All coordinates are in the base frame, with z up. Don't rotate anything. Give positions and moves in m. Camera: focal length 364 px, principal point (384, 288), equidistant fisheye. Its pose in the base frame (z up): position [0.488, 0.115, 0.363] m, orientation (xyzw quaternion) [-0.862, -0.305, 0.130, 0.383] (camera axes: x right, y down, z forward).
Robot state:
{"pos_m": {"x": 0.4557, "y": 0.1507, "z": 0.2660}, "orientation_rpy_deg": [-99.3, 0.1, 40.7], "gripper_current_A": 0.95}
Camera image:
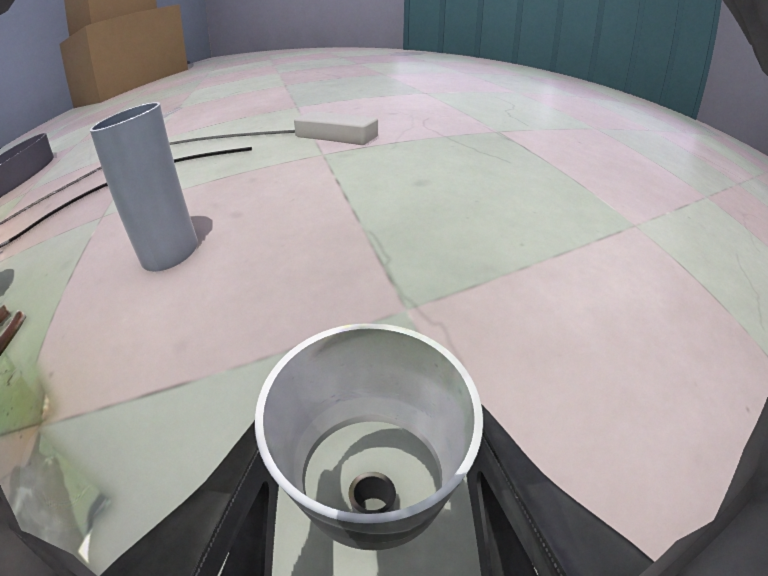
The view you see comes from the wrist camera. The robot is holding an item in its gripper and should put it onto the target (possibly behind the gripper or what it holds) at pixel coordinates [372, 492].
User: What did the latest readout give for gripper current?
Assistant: 0.95 A
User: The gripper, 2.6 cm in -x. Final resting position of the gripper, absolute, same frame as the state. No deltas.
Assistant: {"x": 0.4297, "y": 0.1507, "z": 0.2660}
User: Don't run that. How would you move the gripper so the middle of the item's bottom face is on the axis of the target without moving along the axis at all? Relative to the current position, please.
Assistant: {"x": 0.0019, "y": -0.0026, "z": 0.0000}
